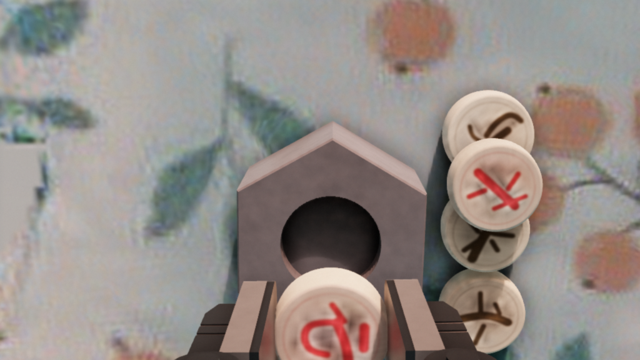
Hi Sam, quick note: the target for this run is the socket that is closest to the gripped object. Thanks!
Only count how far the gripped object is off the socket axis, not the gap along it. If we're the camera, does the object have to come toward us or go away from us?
toward us
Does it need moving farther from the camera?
No.
